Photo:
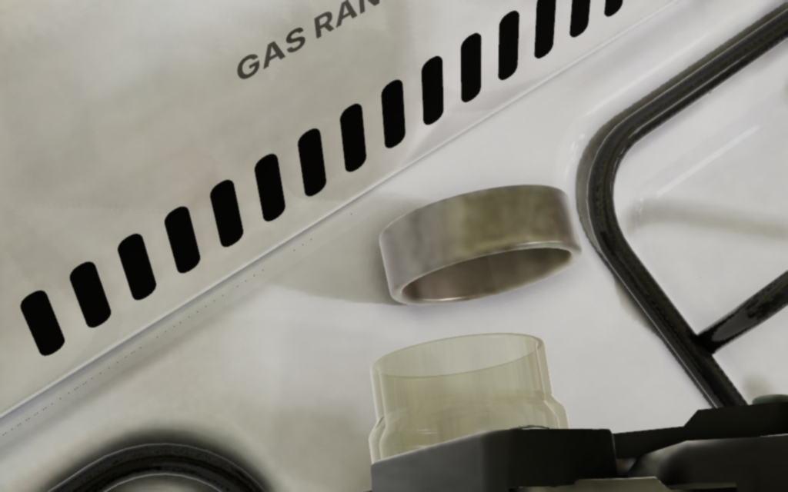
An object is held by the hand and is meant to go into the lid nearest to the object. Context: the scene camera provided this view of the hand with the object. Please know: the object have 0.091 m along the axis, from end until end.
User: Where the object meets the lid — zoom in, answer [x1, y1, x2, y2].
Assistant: [240, 42, 690, 492]
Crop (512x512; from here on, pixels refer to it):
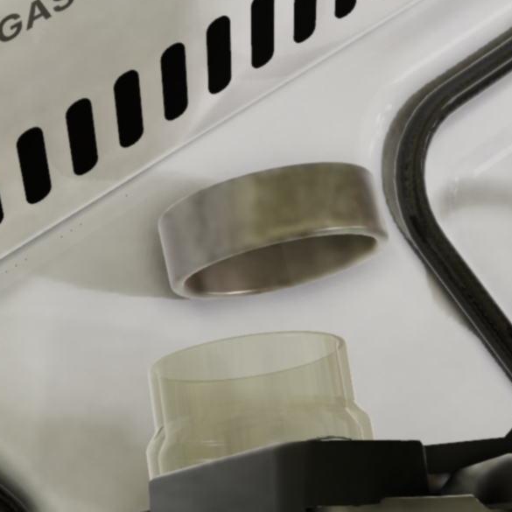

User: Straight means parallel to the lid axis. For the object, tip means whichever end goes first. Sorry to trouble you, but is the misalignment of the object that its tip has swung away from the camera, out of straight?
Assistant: Yes

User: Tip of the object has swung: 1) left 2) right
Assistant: 2

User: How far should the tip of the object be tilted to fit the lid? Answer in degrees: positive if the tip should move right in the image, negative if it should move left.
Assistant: -4°

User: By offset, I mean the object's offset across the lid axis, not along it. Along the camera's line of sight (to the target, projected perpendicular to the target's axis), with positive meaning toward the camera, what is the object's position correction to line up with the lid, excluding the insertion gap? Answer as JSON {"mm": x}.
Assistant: {"mm": -6}

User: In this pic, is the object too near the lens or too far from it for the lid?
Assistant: Too near
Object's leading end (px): (246, 357)
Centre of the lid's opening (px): (280, 266)
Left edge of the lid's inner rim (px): (183, 289)
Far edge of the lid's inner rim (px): (284, 287)
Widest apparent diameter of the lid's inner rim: 199 px
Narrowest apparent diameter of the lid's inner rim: 44 px
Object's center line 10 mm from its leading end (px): (254, 408)
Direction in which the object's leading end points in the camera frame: [-0.14, -0.95, 0.29]
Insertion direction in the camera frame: [-0.21, -0.94, 0.25]
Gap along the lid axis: 17 mm
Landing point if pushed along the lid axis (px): (227, 272)
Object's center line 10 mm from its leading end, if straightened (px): (258, 408)
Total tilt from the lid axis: 5°
